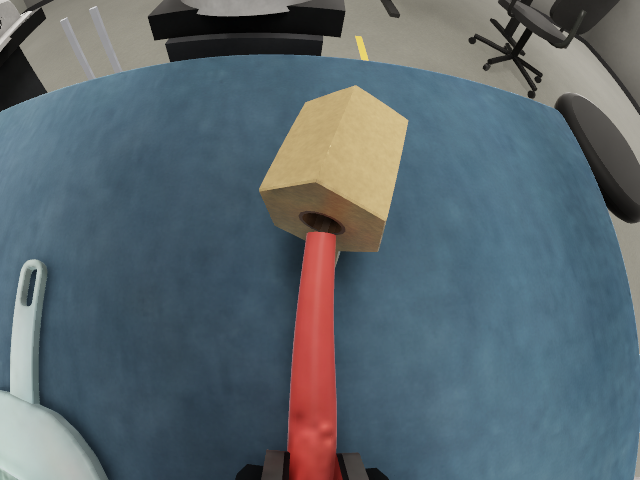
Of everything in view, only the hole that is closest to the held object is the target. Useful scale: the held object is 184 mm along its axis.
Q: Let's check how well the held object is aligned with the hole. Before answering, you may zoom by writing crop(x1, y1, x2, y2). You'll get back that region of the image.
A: crop(130, 160, 360, 390)
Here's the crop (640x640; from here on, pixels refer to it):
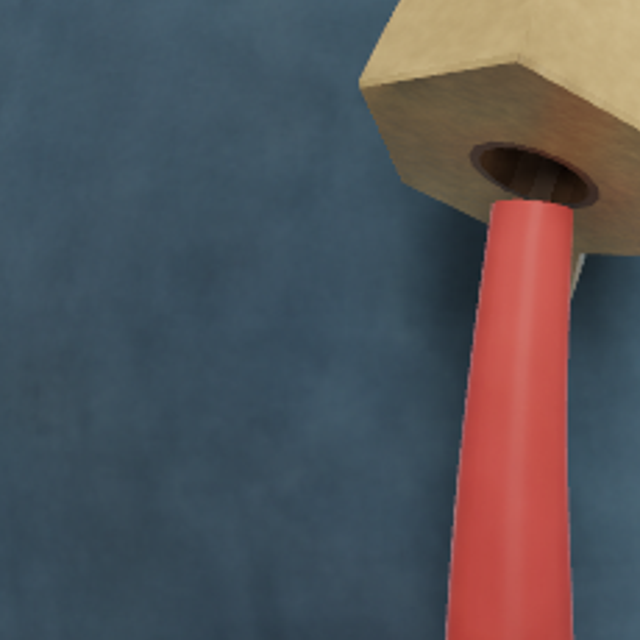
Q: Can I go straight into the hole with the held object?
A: No. Swing the held object's tail end 15° left and 12° toward the camera, pivoting on its leading end. Shift the held object 1 mm left. Then slide it straight in.
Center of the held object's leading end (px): (532, 207)
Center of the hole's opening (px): (533, 176)
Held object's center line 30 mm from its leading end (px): (509, 516)
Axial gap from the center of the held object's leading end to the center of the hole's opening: 3 mm
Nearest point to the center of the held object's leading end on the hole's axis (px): (523, 204)
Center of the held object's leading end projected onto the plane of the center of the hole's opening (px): (542, 179)
